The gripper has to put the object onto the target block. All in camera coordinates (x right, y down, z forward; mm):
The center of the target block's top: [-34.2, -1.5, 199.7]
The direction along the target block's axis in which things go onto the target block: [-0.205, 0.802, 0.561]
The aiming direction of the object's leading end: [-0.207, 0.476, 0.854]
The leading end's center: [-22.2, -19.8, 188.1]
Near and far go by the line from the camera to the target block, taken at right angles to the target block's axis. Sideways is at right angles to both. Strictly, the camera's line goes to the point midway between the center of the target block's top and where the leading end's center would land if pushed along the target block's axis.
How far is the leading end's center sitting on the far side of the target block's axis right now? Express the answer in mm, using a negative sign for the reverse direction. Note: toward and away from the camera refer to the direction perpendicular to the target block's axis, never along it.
1
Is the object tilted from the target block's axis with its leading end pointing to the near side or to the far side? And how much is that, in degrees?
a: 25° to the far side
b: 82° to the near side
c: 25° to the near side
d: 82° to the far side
a
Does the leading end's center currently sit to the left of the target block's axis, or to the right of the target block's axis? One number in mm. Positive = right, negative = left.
7
